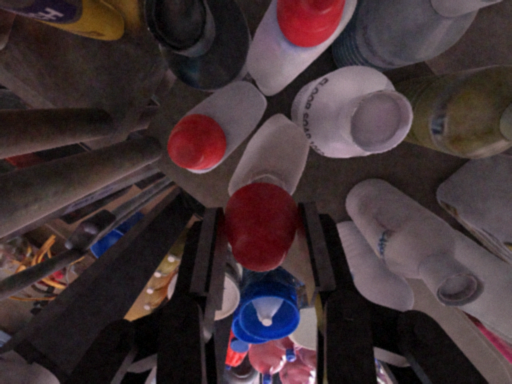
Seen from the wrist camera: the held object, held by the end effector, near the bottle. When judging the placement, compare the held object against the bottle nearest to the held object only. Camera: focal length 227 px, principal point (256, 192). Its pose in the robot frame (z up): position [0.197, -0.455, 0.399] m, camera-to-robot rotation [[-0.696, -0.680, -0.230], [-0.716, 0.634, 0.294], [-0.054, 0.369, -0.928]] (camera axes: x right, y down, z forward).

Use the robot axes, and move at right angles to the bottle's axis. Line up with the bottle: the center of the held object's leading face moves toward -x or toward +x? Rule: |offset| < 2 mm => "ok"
-x
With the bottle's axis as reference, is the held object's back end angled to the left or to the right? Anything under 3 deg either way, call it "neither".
neither
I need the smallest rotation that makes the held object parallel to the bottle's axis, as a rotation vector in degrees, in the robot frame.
[0, 0, 0]
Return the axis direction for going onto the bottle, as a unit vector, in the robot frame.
[0.00, 0.00, -1.00]
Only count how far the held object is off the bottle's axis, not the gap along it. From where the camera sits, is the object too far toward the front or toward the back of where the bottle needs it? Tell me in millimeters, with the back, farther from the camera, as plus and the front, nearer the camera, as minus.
-5.2 mm
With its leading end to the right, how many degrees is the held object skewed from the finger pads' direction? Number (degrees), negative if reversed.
1
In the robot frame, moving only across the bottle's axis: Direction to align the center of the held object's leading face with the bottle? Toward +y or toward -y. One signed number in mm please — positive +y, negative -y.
2.5
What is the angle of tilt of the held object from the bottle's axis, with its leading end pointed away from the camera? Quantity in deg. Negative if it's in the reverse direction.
0
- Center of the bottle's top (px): (265, 194)
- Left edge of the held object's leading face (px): (225, 214)
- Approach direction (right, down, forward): [0.05, -0.37, 0.93]
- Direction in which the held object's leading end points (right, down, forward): [0.05, -0.37, 0.93]
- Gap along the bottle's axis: 40.0 mm
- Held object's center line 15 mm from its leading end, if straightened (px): (260, 233)
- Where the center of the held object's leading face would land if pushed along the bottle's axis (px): (263, 187)
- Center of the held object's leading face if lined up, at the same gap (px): (264, 225)
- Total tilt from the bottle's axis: 0 deg
